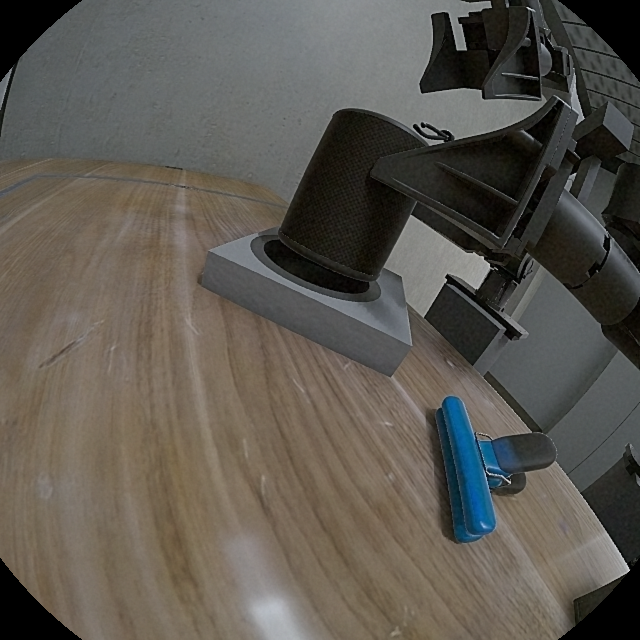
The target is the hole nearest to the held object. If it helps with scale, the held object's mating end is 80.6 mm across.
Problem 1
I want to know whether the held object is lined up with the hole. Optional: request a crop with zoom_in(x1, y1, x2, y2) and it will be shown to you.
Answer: zoom_in(200, 0, 560, 360)
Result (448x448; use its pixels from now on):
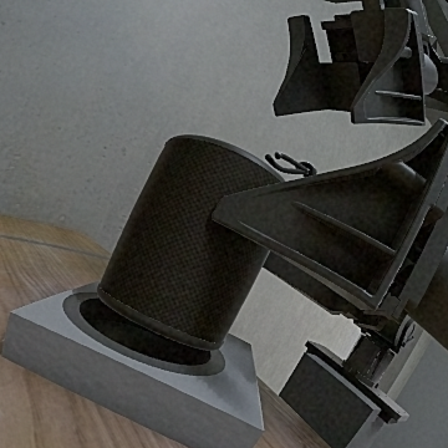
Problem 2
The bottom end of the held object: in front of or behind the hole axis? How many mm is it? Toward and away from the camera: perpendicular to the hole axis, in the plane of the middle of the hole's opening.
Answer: Unclear from this view: somewhere between 3.0 mm behind and 13.0 mm behind. I'd look again from closer, or from another side.
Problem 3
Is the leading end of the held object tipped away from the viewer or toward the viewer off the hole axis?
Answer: toward
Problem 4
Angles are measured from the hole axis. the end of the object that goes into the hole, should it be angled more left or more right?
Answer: right
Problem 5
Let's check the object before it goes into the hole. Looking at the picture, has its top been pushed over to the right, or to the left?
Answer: Right
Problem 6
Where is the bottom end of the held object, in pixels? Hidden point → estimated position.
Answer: (157, 320)
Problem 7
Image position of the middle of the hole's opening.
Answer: (147, 327)
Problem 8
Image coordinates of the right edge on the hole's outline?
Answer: (211, 354)
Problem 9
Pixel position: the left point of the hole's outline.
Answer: (82, 301)
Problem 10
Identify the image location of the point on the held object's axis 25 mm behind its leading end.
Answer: (176, 282)
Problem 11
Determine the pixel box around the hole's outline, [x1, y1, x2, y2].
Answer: [79, 297, 211, 365]
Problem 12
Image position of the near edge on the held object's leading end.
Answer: (153, 333)
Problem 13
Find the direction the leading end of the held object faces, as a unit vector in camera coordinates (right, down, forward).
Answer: [-0.41, 0.83, 0.38]
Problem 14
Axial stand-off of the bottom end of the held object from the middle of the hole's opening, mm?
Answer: 4.8 mm
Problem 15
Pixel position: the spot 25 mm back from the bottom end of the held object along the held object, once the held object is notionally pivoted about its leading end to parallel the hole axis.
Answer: (174, 281)
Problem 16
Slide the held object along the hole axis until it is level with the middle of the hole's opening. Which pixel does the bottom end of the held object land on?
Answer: (154, 327)
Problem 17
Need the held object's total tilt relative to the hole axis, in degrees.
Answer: 6.8 deg
